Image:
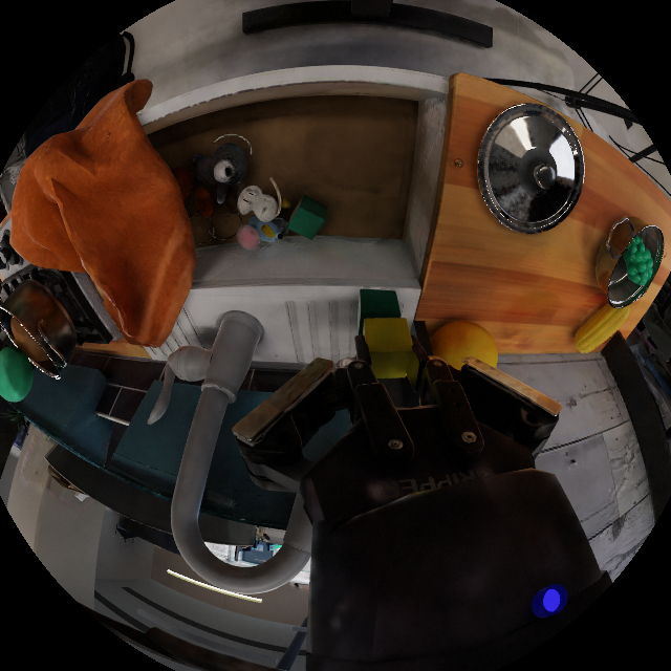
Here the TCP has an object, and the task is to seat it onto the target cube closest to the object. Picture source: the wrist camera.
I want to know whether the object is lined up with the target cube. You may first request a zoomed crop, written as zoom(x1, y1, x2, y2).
zoom(320, 280, 450, 410)
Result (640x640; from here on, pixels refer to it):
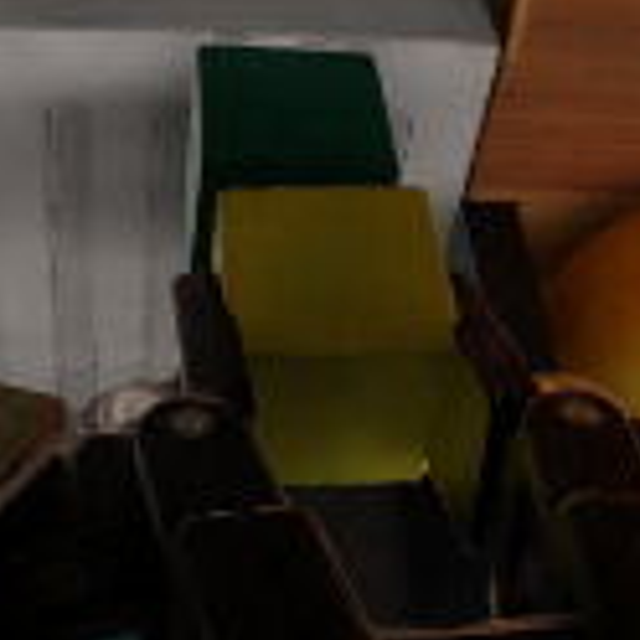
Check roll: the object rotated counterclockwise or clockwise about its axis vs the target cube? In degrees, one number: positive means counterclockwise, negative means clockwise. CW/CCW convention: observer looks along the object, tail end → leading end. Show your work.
Across its leading end, its midline runs from [211, 259] to [412, 256]
Matched to the target cube, that would run from [212, 255] to [411, 260]
So it's rolled about 3° counterclockwise
=> 3
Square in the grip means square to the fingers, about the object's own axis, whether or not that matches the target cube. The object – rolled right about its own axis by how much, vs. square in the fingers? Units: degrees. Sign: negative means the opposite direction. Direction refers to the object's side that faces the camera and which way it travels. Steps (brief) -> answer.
Across its leading end, its midline runs from [211, 259] to [412, 256]
Square in the fingers, that would run from [211, 258] to [411, 257]
So it's rolled about 1° left
=> -1
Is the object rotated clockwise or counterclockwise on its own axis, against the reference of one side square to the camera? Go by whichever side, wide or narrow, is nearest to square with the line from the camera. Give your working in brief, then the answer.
Across its leading end, its midline runs from [211, 259] to [412, 256]
Square to the camera, that would run from [212, 273] to [413, 242]
So it's rolled about 12° clockwise
=> clockwise
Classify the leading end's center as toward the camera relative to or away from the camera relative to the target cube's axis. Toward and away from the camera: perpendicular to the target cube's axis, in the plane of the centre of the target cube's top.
toward
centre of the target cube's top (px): [291, 237]
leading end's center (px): [313, 258]
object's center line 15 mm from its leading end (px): [325, 339]
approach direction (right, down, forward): [0.04, -0.74, 0.67]
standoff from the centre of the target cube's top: 10.8 mm
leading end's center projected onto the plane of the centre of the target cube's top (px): [306, 205]
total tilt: 2°
